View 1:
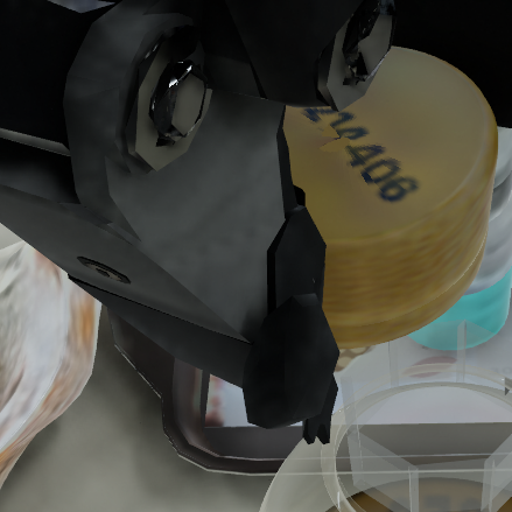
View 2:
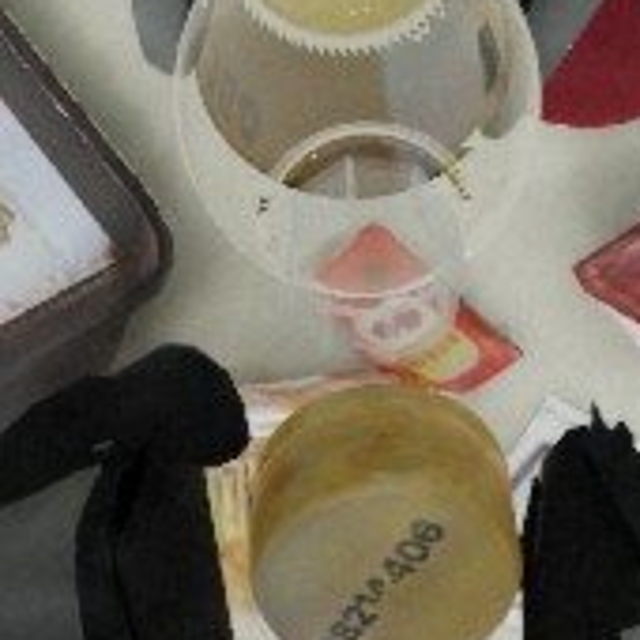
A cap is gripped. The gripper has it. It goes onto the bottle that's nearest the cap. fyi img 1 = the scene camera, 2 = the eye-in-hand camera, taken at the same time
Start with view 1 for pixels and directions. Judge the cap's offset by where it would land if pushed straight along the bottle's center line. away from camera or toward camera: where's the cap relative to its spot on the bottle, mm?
away from camera, 5.7 mm
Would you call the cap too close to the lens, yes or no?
No
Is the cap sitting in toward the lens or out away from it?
out
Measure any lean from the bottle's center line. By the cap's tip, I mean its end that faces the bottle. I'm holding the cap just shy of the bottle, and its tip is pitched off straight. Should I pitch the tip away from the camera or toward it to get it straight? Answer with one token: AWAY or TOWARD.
TOWARD
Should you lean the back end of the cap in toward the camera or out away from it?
away
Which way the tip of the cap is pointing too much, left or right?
It points too much to the left.
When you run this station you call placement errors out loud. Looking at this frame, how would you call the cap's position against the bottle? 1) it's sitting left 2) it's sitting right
1
